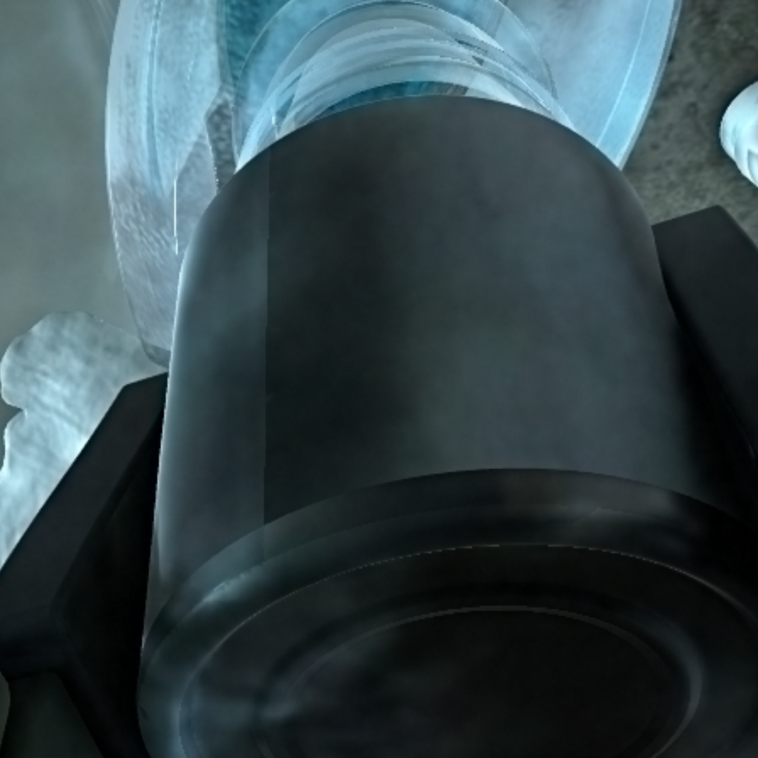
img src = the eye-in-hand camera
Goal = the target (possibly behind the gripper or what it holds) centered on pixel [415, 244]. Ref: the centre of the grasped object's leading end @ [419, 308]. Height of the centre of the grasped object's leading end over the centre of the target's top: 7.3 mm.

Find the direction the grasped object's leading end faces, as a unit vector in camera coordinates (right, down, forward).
[-0.05, -0.65, 0.76]

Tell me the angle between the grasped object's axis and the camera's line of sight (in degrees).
38°

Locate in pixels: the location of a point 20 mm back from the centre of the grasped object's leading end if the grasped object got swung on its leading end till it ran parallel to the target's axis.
[437, 418]

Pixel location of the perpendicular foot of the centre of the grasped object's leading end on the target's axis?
[421, 273]

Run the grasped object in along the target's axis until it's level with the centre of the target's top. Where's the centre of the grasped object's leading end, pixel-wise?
[413, 277]

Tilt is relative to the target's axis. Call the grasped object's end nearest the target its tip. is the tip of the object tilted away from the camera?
no

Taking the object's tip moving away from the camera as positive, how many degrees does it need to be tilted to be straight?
14°

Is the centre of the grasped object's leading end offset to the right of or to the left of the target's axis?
Left

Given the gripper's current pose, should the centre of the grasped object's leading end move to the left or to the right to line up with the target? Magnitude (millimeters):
Right, 0.7 mm

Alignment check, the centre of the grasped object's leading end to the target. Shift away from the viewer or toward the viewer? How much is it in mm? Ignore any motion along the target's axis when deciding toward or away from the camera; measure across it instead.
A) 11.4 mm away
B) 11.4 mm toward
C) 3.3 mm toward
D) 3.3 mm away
C

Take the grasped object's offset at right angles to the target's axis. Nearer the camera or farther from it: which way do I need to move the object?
Nearer the camera.

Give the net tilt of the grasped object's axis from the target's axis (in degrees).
14°
